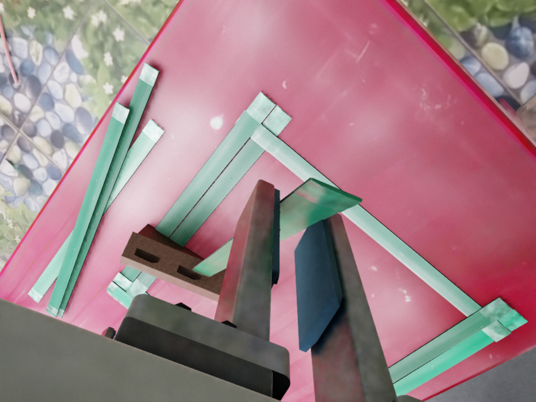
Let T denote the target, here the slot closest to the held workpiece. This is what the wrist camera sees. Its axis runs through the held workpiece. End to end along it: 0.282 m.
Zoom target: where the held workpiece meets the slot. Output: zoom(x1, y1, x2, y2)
zoom(160, 230, 260, 330)
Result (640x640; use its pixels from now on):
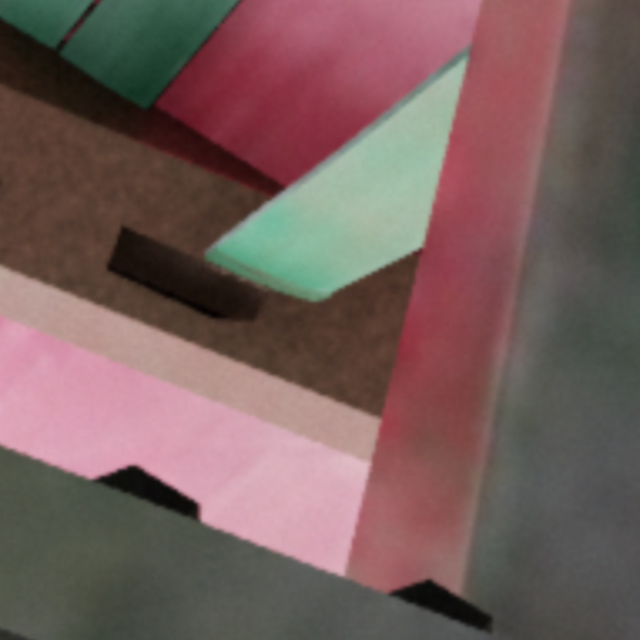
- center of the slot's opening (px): [187, 280]
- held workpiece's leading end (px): [260, 278]
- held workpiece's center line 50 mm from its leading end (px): [318, 243]
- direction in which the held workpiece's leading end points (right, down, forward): [-0.26, 0.22, 0.94]

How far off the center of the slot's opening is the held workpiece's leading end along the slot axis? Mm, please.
Unclear from nearly end-on: probably 0 to 23 mm. A side view would help.
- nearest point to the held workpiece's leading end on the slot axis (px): [195, 273]
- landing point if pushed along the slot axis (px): [251, 285]

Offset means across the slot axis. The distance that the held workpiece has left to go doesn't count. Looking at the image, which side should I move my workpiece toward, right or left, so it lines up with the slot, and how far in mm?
Left, 8.4 mm

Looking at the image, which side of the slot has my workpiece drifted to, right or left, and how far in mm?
Right, 8.4 mm

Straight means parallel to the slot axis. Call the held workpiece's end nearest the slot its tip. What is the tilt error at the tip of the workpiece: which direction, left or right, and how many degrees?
Right, 4°

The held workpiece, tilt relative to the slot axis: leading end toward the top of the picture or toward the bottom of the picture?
up
